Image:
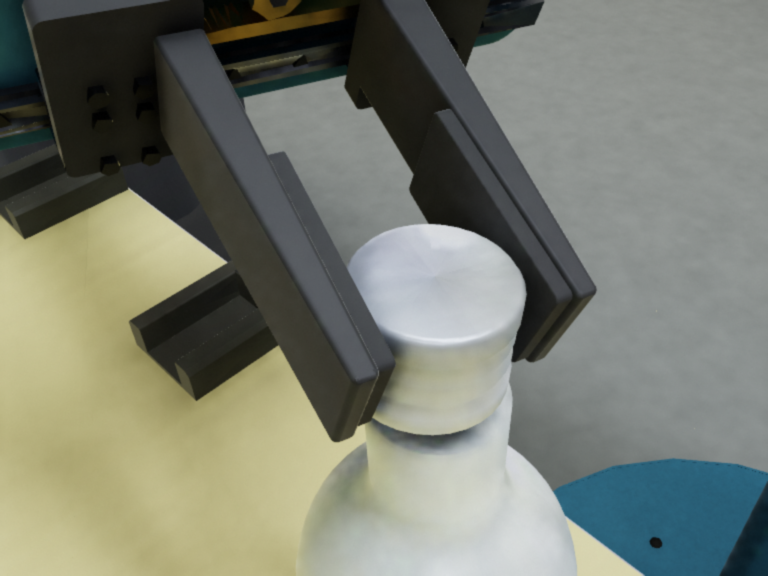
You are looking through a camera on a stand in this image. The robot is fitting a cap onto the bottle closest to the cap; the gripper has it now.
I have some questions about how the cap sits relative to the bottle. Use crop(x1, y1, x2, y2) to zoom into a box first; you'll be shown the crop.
crop(240, 150, 600, 510)
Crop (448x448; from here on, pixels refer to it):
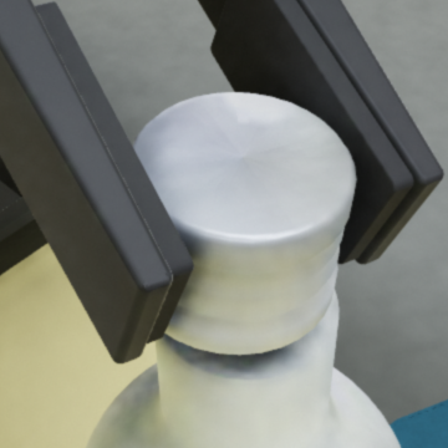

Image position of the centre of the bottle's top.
(245, 305)

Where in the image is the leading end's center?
(230, 277)

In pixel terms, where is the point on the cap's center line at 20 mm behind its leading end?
(241, 171)

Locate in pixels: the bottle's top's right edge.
(339, 306)

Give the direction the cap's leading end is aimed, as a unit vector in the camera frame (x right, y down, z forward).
[-0.03, 0.74, 0.67]

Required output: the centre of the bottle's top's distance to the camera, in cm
14.5 cm

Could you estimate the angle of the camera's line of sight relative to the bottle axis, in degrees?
40 deg

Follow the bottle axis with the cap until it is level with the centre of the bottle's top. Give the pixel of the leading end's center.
(230, 307)

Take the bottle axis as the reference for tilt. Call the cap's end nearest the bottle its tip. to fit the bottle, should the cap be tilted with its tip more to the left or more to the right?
right

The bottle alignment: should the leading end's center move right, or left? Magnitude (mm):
right, 2.1 mm

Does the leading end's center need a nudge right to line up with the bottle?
yes

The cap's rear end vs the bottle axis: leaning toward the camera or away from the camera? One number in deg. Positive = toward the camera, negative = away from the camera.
-1
